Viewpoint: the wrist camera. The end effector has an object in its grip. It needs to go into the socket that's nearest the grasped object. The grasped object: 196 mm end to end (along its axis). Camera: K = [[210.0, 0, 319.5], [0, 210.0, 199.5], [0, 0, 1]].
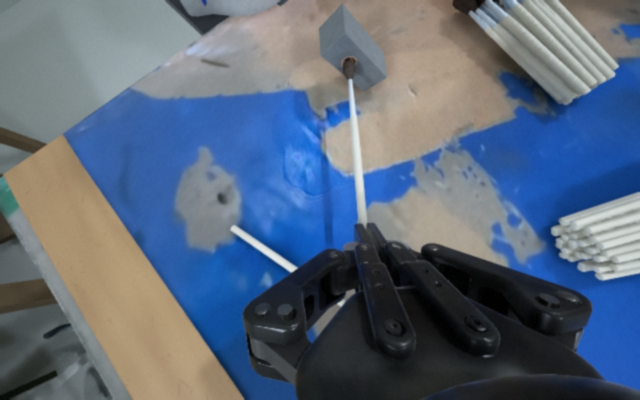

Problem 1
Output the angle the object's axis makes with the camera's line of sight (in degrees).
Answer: 45 deg
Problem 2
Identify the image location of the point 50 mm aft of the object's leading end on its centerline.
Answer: [352, 108]
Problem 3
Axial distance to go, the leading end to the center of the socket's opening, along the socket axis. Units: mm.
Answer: 2 mm
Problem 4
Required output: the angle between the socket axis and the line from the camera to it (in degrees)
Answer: 45 deg
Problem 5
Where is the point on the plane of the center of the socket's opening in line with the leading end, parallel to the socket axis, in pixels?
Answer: [348, 60]
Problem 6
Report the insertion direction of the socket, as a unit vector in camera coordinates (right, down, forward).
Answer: [-0.05, -0.98, 0.22]
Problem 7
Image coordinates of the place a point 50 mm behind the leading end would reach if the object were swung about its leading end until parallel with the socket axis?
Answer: [352, 108]
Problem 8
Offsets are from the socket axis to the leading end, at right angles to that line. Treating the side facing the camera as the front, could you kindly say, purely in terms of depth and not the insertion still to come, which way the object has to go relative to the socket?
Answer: Toward the back
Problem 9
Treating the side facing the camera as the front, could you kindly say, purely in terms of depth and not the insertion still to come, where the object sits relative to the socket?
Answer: In front of it
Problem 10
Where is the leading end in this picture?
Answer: [348, 62]
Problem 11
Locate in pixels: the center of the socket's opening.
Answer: [349, 63]
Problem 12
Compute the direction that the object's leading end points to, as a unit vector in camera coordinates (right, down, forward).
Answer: [-0.05, -0.98, 0.21]
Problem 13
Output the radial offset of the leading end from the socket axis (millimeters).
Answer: 4 mm
